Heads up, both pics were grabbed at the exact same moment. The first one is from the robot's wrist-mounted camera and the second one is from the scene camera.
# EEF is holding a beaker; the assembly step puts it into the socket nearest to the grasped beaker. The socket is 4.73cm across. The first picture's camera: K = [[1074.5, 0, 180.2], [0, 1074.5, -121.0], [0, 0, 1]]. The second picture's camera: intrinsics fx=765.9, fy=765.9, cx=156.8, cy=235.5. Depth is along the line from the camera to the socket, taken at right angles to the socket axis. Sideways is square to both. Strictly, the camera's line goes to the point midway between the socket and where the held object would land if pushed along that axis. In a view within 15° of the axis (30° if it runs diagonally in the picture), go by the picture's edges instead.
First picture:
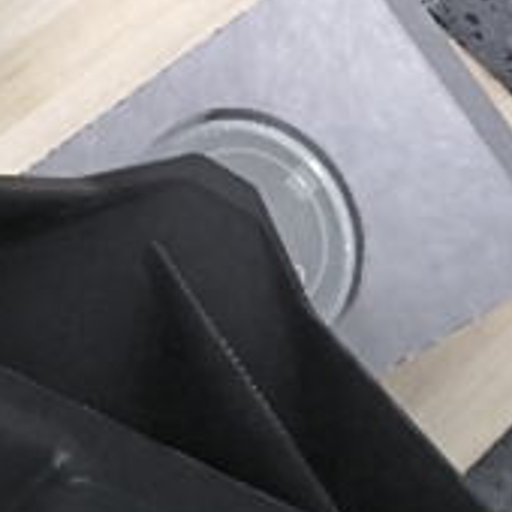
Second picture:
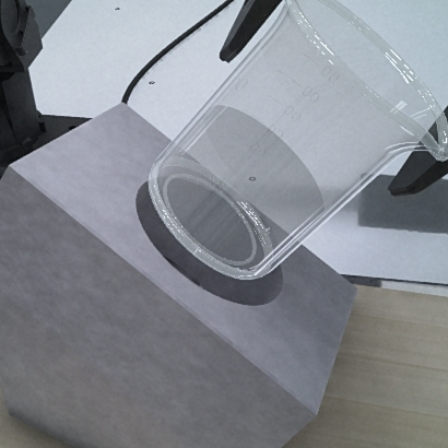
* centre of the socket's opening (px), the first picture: (238, 235)
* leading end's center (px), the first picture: (247, 231)
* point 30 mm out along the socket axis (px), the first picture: (178, 284)
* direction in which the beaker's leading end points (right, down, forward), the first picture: [0.44, -0.01, 0.90]
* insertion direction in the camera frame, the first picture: [0.37, 0.05, 0.93]
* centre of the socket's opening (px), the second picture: (211, 237)
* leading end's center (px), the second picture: (208, 220)
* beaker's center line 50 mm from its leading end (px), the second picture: (340, 85)
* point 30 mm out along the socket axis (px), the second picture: (277, 155)
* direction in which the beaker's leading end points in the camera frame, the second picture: [-0.59, 0.62, 0.52]
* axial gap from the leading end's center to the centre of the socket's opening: 3.4 mm
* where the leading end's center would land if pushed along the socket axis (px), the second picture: (201, 229)
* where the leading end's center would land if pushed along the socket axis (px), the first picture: (253, 226)
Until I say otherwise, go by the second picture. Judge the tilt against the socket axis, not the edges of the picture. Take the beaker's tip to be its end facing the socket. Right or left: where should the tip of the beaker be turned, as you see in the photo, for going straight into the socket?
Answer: right
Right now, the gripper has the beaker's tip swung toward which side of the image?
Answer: Left
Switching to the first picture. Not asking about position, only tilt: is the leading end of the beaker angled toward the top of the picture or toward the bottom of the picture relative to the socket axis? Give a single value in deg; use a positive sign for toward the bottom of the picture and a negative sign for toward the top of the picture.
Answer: -3
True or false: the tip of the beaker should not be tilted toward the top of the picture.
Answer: True
